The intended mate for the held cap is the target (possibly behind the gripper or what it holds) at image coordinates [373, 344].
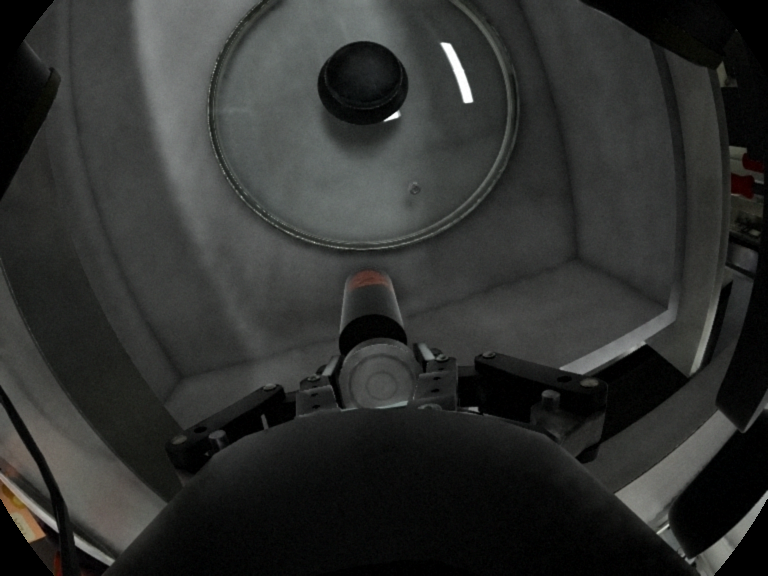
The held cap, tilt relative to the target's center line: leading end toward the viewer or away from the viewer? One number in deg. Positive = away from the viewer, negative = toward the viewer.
19
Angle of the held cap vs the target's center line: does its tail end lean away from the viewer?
no
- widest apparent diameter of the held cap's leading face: 80 px
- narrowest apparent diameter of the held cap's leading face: 74 px
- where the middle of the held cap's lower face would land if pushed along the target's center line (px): (377, 344)
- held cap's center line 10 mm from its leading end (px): (381, 384)
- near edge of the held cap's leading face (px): (377, 337)
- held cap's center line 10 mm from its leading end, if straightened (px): (382, 389)
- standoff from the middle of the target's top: 29.4 mm
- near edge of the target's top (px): (370, 314)
